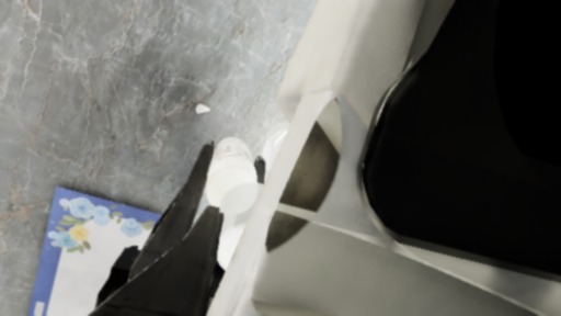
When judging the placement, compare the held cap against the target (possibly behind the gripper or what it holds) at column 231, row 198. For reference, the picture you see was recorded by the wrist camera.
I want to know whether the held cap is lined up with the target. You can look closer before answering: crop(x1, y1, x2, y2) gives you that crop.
crop(180, 130, 310, 260)
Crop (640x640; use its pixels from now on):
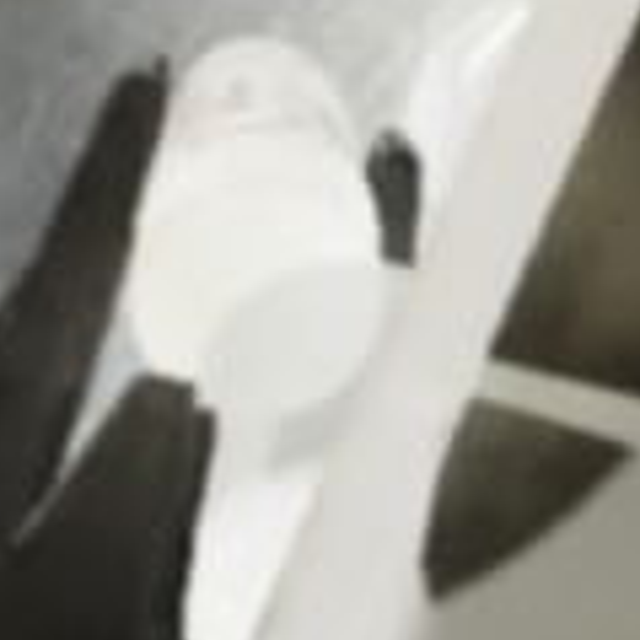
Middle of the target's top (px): [255, 340]
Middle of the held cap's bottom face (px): [344, 385]
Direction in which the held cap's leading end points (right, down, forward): [-0.09, -0.42, 0.90]
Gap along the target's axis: 5.8 mm
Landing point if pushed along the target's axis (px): [344, 353]
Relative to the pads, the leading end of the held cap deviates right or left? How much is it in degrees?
Left, 1°
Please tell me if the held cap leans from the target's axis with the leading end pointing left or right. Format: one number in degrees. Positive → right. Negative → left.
0
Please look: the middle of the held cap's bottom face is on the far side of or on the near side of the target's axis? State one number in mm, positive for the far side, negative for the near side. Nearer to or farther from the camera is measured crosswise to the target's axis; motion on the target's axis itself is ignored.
+1.1
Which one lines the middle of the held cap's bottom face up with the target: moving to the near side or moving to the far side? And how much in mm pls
Near side, 1.1 mm
